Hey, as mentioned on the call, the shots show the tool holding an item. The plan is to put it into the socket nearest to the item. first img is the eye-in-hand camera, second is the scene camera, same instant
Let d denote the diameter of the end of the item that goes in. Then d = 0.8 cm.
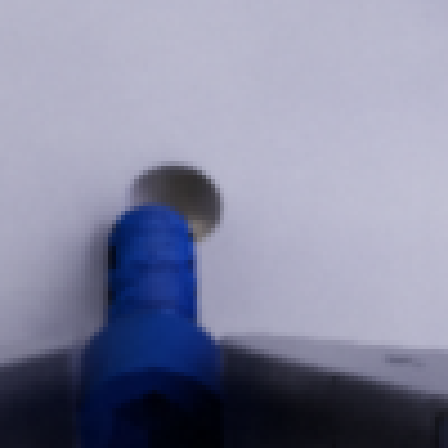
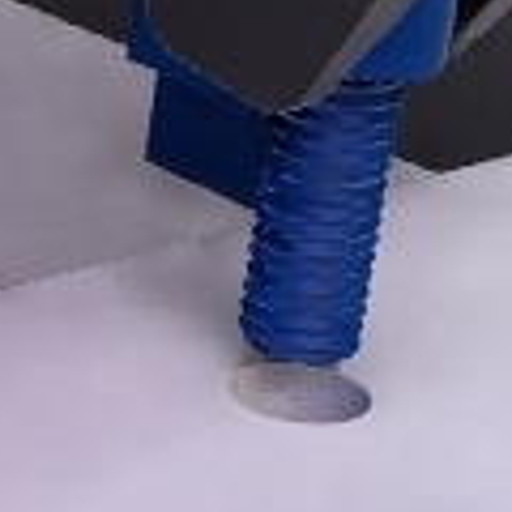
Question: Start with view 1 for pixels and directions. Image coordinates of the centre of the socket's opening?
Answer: [172, 207]
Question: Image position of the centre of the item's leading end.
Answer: [151, 241]
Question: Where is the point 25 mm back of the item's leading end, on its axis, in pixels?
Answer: [152, 405]
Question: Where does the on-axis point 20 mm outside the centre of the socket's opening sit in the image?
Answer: [173, 330]
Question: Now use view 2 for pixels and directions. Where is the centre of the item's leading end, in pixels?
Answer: [298, 337]
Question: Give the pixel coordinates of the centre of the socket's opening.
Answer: [301, 391]
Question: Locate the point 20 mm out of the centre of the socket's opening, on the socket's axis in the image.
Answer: [349, 109]
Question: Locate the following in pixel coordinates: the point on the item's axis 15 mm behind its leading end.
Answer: [332, 129]
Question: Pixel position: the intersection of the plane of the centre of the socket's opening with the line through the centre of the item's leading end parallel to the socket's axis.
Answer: [292, 372]
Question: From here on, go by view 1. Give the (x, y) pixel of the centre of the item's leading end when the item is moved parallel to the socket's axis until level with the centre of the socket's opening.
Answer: [151, 226]
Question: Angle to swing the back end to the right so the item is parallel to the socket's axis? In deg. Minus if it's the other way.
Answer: -1
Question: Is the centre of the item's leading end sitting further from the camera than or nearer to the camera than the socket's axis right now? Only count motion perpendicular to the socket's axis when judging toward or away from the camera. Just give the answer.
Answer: Further
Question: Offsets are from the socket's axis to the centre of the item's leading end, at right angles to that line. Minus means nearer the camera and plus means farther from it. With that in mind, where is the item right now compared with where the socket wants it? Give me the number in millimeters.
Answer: +2.1 mm
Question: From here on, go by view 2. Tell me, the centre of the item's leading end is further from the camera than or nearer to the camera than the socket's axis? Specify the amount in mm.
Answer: Further, 2.8 mm
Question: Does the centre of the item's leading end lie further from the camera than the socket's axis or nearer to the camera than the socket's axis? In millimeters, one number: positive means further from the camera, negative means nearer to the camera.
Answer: 2.8
